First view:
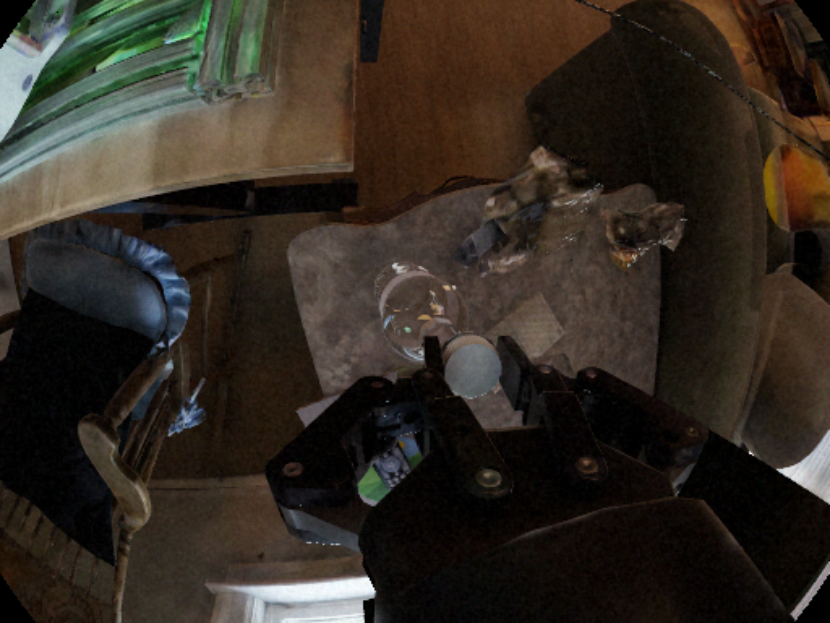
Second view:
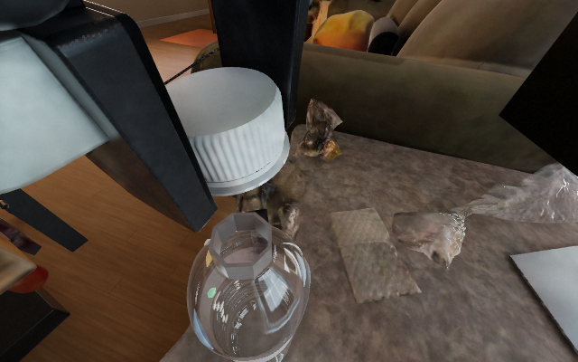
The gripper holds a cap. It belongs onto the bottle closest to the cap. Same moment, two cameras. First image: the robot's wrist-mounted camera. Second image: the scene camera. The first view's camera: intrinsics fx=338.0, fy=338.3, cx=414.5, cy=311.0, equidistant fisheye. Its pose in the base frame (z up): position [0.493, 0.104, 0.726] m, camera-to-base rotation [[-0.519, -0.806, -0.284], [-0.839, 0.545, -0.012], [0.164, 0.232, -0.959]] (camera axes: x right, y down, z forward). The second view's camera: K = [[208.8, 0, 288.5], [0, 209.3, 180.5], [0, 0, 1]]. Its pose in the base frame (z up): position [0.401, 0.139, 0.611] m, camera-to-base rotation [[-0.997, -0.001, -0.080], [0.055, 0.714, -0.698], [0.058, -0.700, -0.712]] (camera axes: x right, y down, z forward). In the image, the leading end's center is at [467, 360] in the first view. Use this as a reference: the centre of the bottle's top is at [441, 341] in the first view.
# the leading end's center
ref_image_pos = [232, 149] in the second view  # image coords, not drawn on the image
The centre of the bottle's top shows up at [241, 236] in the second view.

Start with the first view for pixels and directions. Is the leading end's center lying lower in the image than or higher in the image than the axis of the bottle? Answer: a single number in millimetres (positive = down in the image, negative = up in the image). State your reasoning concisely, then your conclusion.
Leading end at [467, 360], bottle at [441, 341]
Gap along the axis ≈ 37.4 mm
Pushed straight on, it lands at [448, 338]
Its miss has a component of 2.6 px up in the image
Scale that way ≈ 1.57 px/mm
Offset = 2.6 / 1.57 = 1.7 mm
Answer: -1.7
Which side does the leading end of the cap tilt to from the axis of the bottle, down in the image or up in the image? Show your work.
Leading end at [467, 360]
10 mm back along its center line: [471, 367]
If it were straight, that would be at [474, 368]
The difference has a component of 0.9 px up in the image
At about 1.92 px/mm, that's 0.9 / 1.92 = 0.5 mm
Its tail end leans asin(0.5 / 10) = 3° that way, so its leading end points down in the image
Answer: down
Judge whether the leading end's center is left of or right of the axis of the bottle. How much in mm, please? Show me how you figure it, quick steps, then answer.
Leading end at [467, 360], bottle at [441, 341]
Gap along the axis ≈ 37.4 mm
Pushed straight on, it lands at [448, 338]
Its miss has a component of 7.4 px right
Scale that way ≈ 1.6 px/mm
Offset = 7.4 / 1.6 = 4.6 mm
Answer: 4.6 mm right
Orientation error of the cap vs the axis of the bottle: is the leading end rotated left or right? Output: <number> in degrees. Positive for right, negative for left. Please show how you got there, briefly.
Leading end at [467, 360]
10 mm back along its center line: [471, 367]
If it were straight, that would be at [474, 368]
The difference has a component of 2.9 px left
At about 1.98 px/mm, that's 2.9 / 1.98 = 1.5 mm
Its tail end leans asin(1.5 / 10) = 9° that way, so its leading end points right
Answer: 9
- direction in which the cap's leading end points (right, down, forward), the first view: [-0.02, -0.19, 0.98]
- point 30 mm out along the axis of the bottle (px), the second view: [230, 181]
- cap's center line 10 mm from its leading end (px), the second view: [221, 118]
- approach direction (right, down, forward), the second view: [-0.06, 0.70, 0.71]
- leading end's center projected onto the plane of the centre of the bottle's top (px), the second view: [245, 226]
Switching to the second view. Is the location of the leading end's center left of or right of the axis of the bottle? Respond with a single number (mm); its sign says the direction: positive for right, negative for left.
2.2
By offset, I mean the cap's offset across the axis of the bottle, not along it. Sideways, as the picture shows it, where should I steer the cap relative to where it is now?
Further left
